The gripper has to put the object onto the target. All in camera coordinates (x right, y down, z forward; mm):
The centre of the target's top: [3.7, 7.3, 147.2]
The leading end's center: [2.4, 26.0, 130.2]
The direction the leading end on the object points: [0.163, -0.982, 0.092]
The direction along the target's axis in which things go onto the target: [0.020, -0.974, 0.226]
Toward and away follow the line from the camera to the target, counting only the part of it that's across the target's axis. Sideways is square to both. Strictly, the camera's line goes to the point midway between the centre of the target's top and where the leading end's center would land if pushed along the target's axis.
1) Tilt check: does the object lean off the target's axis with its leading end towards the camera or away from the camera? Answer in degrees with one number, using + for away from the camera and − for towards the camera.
-8
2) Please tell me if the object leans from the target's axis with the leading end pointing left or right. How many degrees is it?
right, 8 degrees
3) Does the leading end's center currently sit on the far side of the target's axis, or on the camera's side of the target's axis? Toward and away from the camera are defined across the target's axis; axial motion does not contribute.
camera's side
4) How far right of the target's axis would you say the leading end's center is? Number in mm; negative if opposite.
-1
